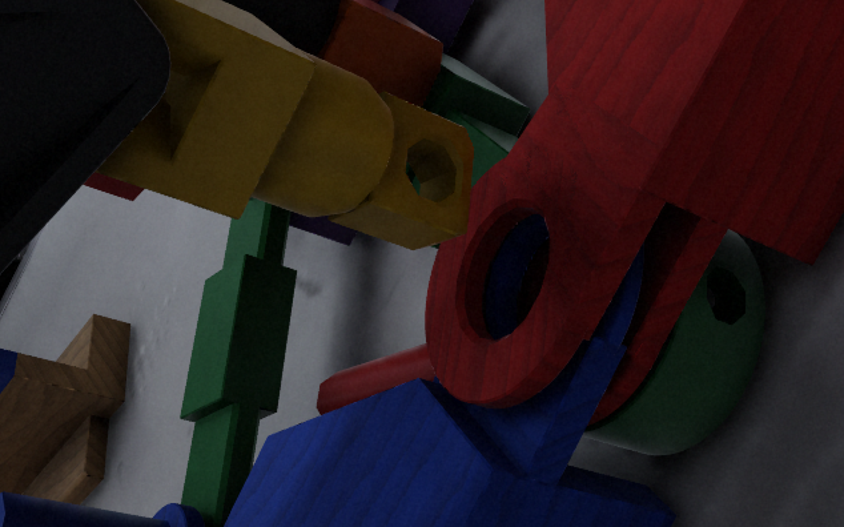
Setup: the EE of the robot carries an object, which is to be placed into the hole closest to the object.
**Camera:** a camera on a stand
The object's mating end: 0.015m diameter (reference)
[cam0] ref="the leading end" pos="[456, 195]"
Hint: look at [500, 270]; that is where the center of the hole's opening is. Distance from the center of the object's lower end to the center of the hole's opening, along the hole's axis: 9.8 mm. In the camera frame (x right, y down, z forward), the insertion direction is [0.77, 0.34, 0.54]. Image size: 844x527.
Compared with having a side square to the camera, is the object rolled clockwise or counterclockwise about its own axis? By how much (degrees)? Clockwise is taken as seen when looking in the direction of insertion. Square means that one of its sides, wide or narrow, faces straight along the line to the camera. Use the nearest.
Counterclockwise, 28 degrees

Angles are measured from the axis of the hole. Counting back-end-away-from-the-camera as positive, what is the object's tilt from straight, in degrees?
-4 degrees

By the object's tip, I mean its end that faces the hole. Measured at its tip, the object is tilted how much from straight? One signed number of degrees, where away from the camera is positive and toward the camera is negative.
+4°

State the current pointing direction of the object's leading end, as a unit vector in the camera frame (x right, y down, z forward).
[0.73, 0.33, 0.60]

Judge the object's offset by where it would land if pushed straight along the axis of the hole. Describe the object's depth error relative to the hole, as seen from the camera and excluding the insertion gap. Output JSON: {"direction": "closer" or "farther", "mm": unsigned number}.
{"direction": "farther", "mm": 1.1}

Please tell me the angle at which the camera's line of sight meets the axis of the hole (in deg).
57 degrees

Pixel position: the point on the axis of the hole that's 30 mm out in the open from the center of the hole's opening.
[304, 199]

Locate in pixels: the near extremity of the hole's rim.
[539, 286]

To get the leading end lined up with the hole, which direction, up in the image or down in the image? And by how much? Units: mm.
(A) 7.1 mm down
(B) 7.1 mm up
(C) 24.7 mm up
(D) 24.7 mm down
A

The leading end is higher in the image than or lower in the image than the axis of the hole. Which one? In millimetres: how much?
Higher, 7.1 mm

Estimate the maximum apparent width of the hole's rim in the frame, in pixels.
145 px

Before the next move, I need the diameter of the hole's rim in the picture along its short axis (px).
79 px

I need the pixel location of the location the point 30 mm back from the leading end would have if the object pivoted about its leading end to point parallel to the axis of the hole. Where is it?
[249, 114]

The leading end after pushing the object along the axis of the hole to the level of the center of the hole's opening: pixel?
[515, 218]

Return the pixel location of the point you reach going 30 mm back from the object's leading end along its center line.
[257, 115]
